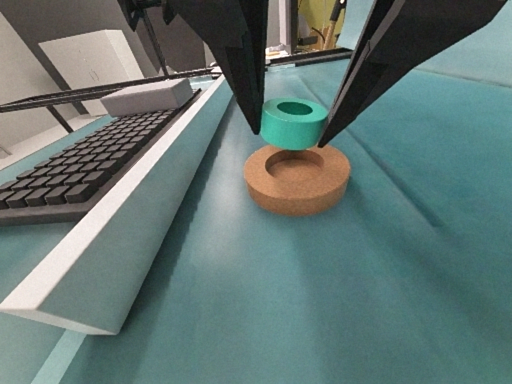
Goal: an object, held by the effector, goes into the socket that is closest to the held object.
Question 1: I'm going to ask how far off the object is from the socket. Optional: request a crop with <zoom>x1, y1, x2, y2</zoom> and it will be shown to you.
<zoom>220, 90, 360, 230</zoom>
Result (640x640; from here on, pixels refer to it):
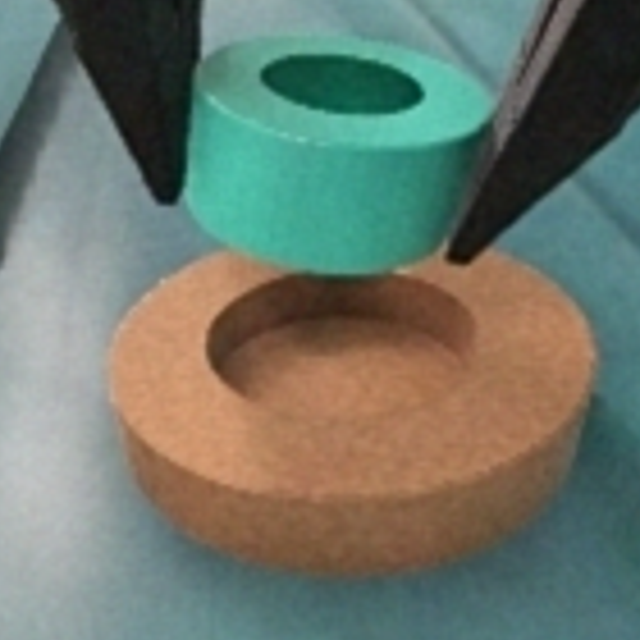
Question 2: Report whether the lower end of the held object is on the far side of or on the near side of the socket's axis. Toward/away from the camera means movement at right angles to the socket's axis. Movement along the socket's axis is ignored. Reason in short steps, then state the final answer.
Lower end at (316, 204), socket at (337, 333)
Gap along the axis ≈ 21.4 mm
Pushed straight in, it lands at (317, 317)
Its miss has a component of 16.9 px to the far side
Scale that way ≈ 3.1 px/mm
Offset = 16.9 / 3.1 = 5.5 mm
Answer: far side
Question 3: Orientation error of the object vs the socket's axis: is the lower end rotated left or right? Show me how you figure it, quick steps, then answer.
Lower end at (316, 204)
10 mm back along its center line: (329, 143)
If it were straight, that would be at (316, 142)
The difference has a component of 13.0 px right
At about 6.65 px/mm, that's 13.0 / 6.65 = 2.0 mm
Its upper end leans asin(2.0 / 10) = 12° that way, so its lower end points left
Answer: left
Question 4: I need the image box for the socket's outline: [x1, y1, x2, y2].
[205, 267, 479, 418]
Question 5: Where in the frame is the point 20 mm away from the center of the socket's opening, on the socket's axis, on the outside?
(338, 226)
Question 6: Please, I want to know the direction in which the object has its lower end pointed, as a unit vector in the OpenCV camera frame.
[-0.06, 0.70, 0.71]
